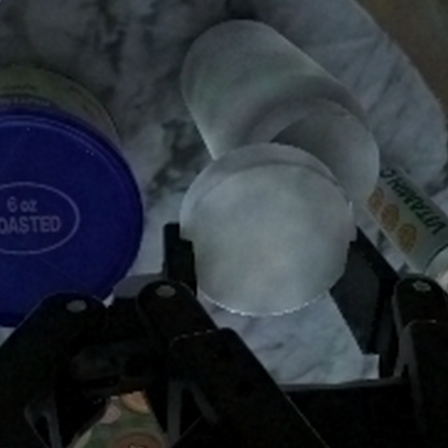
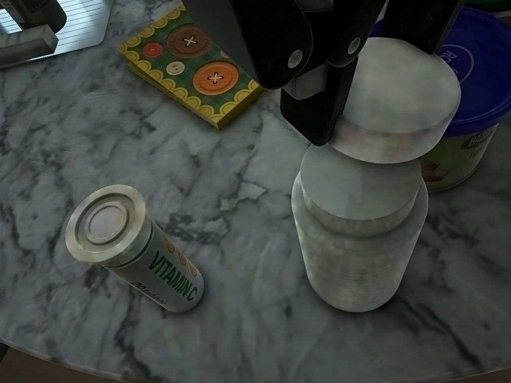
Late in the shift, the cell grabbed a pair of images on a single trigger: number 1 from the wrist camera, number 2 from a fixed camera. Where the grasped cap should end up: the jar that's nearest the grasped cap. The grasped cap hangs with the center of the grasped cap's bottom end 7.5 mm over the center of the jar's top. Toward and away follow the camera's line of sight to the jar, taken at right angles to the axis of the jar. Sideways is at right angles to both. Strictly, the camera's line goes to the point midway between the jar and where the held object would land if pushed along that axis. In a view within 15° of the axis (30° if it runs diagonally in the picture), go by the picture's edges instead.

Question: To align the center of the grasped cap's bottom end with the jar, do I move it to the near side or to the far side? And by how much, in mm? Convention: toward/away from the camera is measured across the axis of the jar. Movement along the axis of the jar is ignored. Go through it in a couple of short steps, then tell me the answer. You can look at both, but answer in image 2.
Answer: Image 2: leading end at (376, 111), jar at (358, 168)
Image 1: leading end at (263, 221), jar at (318, 177)
Let g be the gap along the axis, d the offset away from image 2's camera, and s the offset to the right in image 2
s ≈ 4.3 mm
In image 2 it looks 20.6 mm out along the axis: 0.58 g + 0.82 d - 0.02 s = 20.6
In image 1 it looks -19.8 mm across the axis (right is positive): -1.0 d + 0.05 s = -19.8
Solving: g = 7.4 mm, d = 20.0 mm
So: Near side, 20.0 mm
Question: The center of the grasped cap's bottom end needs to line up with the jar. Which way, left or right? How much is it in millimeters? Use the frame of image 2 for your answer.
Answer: Left, 4.3 mm
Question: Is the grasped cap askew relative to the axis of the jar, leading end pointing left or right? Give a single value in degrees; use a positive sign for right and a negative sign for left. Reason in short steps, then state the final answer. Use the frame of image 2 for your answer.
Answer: Leading end at (376, 111)
10 mm back along its center line: (383, 89)
If it were straight, that would be at (378, 89)
The difference has a component of 5.0 px right
At about 3.15 px/mm, that's 5.0 / 3.15 = 1.6 mm
Its rear end leans asin(1.6 / 10) = 9° that way, so its leading end points left
So: -9
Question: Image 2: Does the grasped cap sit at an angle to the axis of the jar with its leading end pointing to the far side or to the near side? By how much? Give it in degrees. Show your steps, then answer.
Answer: If it were straight, the grasped cap would be seen about 44° from end-on
It's seen about 47° from end-on
Its rear end leans 47 - 44 = 3° to the far side, so its leading end points to the near side
So: Near side, 3°
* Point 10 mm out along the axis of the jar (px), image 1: (331, 194)
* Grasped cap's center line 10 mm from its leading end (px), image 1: (269, 237)
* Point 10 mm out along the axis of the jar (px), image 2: (359, 150)
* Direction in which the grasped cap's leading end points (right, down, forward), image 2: [0.03, 0.54, 0.84]
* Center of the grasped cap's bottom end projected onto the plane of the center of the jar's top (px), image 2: (374, 125)
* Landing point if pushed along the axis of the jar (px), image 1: (256, 207)
